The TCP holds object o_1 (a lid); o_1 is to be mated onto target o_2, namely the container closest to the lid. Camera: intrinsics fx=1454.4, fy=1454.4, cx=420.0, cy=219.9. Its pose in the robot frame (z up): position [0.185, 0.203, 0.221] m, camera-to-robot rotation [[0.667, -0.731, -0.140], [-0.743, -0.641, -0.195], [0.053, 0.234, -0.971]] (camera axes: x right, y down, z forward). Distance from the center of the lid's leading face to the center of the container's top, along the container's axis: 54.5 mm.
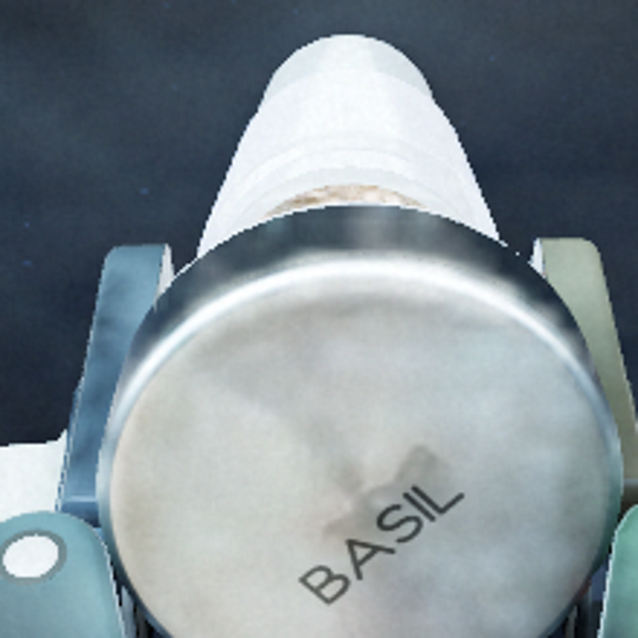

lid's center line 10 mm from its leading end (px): [362, 481]

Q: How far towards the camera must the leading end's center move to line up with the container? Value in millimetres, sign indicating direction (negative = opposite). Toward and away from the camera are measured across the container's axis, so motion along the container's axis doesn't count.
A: -6.4

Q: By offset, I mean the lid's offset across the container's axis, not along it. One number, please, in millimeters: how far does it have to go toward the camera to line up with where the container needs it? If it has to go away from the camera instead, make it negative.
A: -6.4 mm

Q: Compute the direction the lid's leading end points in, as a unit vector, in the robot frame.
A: [0.11, 0.11, -0.99]

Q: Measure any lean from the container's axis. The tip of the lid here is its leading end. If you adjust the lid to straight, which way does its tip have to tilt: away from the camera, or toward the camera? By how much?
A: Away from the camera, 9.0 degrees

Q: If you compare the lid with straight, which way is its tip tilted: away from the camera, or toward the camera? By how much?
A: Toward the camera, 9.0 degrees

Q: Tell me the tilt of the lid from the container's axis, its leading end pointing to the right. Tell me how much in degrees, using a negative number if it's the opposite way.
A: -0.4
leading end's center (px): [359, 421]
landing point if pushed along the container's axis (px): [354, 265]
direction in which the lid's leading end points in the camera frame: [-0.06, -0.38, 0.92]

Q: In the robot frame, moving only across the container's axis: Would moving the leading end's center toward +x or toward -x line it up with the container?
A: -x

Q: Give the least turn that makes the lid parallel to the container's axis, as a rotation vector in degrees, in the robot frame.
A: [-6, 6, 0]
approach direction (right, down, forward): [-0.05, -0.23, 0.97]
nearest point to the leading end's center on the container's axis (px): [355, 486]
